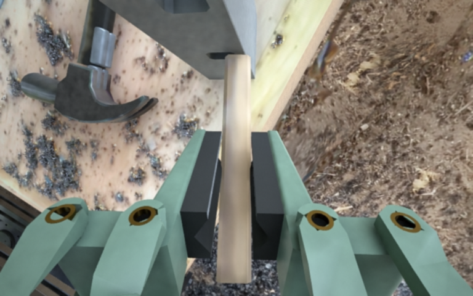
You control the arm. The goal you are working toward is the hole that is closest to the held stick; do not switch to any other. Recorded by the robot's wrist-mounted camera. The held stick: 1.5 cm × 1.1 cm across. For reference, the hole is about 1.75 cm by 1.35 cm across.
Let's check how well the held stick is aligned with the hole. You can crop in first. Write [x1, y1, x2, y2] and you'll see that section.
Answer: [180, 30, 320, 170]
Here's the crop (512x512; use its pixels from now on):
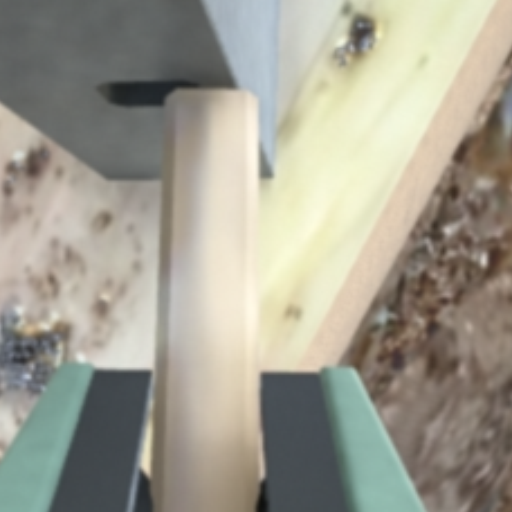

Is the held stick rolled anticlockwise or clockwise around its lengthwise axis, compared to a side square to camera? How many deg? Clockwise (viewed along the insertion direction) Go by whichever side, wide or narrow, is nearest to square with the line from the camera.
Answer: 1° anticlockwise

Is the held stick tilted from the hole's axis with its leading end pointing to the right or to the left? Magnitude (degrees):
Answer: 1° right

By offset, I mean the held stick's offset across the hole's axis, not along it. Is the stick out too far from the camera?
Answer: No

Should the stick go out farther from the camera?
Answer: Yes

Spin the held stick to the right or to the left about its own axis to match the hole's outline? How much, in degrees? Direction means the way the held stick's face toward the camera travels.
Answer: 9° left

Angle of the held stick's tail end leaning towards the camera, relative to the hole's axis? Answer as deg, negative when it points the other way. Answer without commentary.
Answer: 24

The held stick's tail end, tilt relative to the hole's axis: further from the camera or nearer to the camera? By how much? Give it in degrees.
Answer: 24° nearer
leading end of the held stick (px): (211, 112)
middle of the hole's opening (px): (152, 94)
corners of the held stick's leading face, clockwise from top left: (164, 88), (259, 89), (255, 135), (167, 134)
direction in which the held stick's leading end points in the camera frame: [0.02, -0.95, 0.31]
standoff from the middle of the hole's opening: 3.3 mm
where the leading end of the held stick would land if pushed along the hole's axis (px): (212, 92)
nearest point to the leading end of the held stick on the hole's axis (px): (152, 114)
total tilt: 24°
